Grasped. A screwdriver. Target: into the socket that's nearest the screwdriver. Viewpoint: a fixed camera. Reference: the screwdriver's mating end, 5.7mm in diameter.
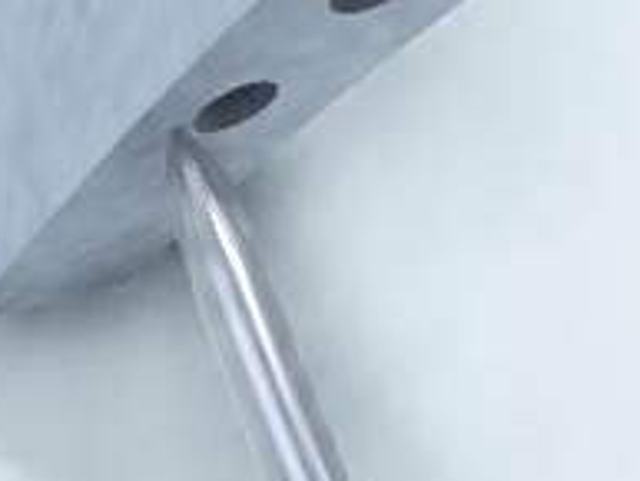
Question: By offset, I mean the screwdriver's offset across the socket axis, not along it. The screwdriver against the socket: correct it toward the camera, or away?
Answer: away

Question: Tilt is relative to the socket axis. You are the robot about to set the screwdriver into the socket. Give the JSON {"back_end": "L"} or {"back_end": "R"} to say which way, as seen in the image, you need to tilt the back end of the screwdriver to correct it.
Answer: {"back_end": "R"}

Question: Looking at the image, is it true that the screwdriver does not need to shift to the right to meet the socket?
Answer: No

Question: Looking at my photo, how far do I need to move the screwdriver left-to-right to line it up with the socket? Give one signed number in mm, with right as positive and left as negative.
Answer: +4.9 mm

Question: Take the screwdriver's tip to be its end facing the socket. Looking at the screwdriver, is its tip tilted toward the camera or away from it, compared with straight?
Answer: away
